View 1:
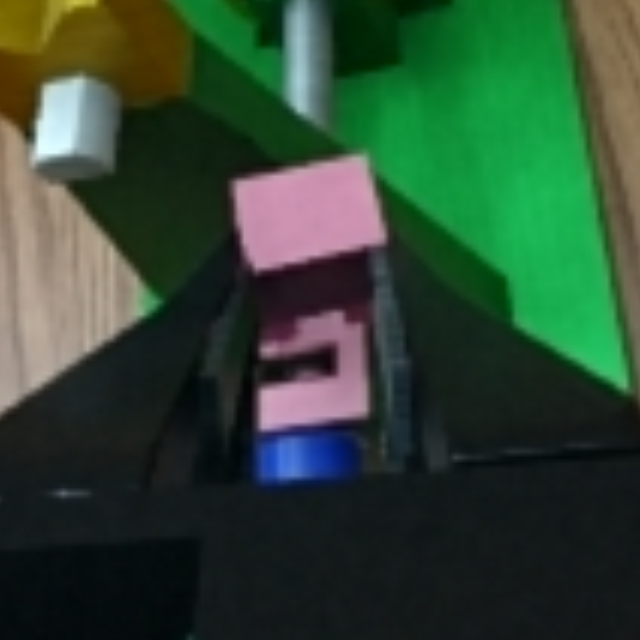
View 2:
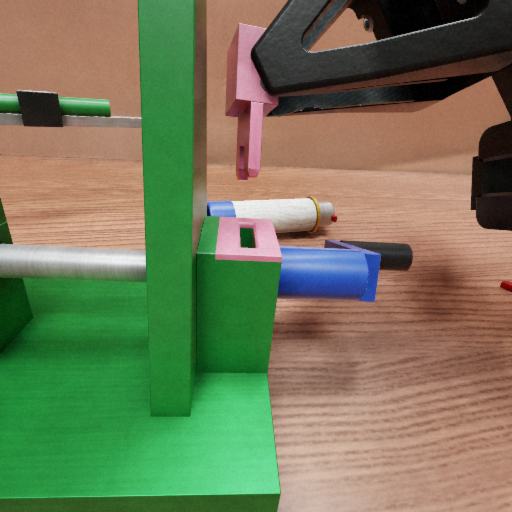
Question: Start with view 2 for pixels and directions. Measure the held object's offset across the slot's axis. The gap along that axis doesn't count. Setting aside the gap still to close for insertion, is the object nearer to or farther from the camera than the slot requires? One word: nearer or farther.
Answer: farther
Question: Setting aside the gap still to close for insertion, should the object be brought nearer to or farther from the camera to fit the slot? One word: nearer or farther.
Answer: nearer
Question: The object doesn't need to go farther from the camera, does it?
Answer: No, it doesn't.
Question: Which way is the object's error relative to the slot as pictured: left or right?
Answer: Left
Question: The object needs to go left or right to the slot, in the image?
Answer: Right
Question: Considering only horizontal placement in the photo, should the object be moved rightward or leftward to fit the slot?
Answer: It should be moved rightward.
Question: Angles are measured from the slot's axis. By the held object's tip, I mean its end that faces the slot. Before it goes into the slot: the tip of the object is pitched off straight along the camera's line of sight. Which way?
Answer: Toward the lens
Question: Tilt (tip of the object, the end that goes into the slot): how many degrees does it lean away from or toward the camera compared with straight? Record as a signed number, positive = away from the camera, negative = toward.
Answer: -18°
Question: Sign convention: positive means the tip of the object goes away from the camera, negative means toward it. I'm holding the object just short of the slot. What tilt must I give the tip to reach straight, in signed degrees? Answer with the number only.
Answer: 18
